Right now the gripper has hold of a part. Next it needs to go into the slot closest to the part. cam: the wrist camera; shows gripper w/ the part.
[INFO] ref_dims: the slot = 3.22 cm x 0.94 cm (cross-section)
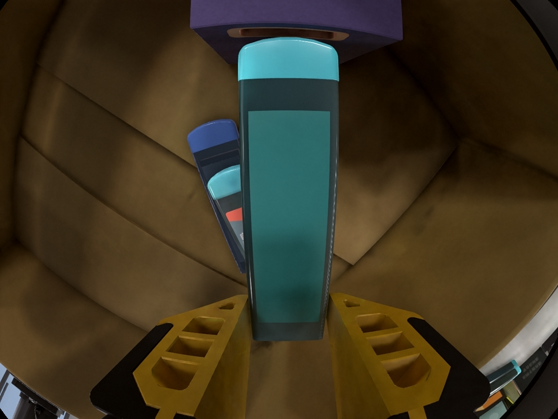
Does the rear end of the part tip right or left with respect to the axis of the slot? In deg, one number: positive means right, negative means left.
1.0
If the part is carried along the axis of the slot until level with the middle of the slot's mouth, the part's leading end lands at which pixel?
[287, 30]
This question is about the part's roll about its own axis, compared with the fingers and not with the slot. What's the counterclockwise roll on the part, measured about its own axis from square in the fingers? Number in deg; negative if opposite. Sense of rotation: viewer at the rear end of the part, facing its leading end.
-0.7
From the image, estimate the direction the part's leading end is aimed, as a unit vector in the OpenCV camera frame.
[-0.01, -0.96, -0.27]
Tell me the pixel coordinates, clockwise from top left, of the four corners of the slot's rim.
[238, 29], [339, 33], [331, 39], [241, 36]
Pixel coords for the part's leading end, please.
[287, 40]
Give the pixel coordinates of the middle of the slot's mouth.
[288, 32]
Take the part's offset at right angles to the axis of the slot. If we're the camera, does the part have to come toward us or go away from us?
away from us
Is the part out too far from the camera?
No
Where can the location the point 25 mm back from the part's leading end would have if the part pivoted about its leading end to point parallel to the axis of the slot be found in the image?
[287, 113]
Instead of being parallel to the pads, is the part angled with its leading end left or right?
Right
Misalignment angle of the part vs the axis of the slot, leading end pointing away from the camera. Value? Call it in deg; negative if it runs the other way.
10.3
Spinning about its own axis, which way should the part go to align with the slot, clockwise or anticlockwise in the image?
It should go clockwise.
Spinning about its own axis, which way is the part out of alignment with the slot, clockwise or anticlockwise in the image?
It's out anticlockwise.
